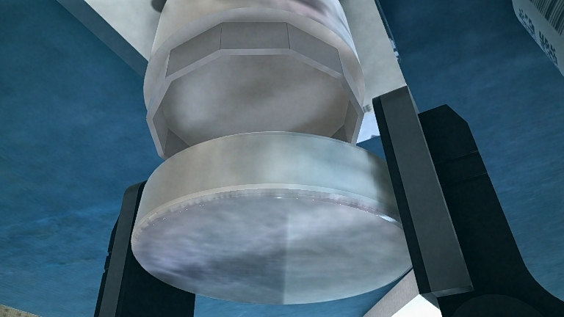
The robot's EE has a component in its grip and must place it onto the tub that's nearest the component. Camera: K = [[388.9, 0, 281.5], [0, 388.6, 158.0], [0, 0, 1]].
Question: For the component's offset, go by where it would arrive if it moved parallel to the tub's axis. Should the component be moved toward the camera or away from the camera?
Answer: toward the camera
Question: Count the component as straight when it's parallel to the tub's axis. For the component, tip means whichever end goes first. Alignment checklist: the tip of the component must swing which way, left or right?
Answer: left
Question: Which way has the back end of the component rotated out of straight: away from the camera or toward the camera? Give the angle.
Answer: Away from the camera, 3°
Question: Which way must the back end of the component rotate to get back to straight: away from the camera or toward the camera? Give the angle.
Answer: Toward the camera, 3°
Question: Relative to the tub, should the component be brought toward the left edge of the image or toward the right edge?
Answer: It should be brought toward the left edge.
